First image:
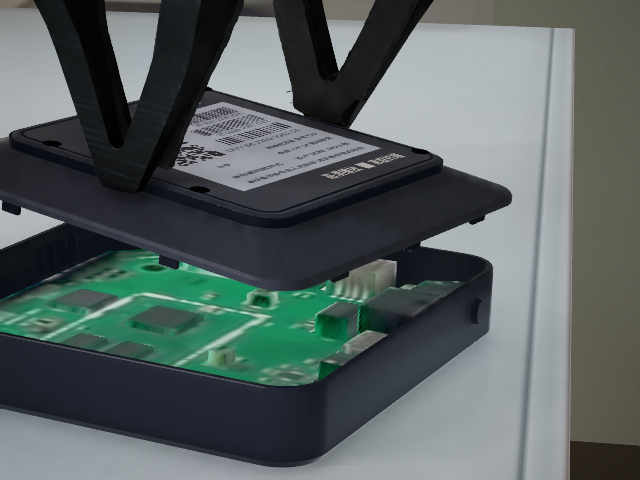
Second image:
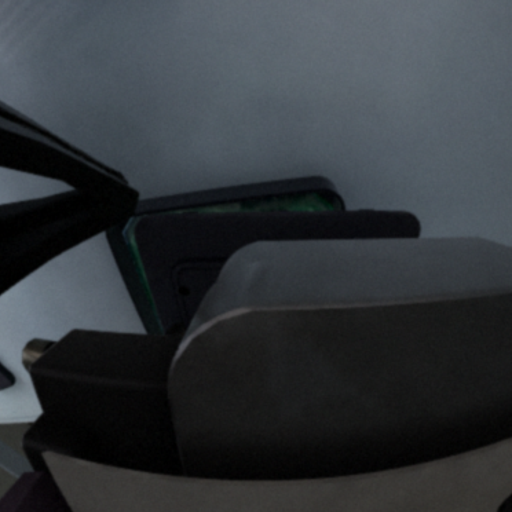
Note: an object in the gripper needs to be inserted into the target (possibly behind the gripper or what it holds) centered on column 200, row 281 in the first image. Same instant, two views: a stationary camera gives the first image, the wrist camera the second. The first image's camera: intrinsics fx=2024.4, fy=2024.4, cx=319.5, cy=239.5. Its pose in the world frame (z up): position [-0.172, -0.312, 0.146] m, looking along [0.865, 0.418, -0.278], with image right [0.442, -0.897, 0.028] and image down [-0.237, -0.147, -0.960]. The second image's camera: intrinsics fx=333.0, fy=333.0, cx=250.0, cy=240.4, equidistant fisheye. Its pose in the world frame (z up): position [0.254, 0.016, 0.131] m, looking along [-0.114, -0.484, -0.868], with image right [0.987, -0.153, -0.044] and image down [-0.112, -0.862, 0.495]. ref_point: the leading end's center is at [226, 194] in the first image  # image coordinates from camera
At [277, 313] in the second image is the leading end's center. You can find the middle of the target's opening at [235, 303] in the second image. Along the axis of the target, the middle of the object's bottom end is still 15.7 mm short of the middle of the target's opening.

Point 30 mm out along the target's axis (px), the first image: [202, 157]
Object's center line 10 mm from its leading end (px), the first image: [230, 154]
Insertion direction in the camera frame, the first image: [-0.03, 0.96, 0.28]
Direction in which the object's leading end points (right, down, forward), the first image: [-0.12, 0.94, 0.32]
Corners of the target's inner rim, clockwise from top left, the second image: [102, 221], [341, 189], [341, 361], [168, 372]
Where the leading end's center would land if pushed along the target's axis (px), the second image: [276, 291]
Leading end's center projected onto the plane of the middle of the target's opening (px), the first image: [225, 256]

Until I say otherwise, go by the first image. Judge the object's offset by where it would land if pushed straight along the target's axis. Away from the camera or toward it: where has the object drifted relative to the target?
Away from it

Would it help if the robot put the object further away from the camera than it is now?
No

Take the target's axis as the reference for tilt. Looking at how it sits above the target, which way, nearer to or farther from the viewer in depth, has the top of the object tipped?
Toward the viewer

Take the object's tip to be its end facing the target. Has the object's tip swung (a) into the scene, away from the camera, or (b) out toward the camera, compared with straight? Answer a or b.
a

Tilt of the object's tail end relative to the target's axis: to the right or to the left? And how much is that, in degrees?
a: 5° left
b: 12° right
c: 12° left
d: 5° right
d

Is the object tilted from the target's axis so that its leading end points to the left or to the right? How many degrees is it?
5° left

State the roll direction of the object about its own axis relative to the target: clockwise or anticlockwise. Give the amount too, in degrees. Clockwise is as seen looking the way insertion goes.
7° clockwise

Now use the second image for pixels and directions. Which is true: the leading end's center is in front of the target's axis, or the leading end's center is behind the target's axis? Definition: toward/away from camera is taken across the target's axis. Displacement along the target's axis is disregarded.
In front
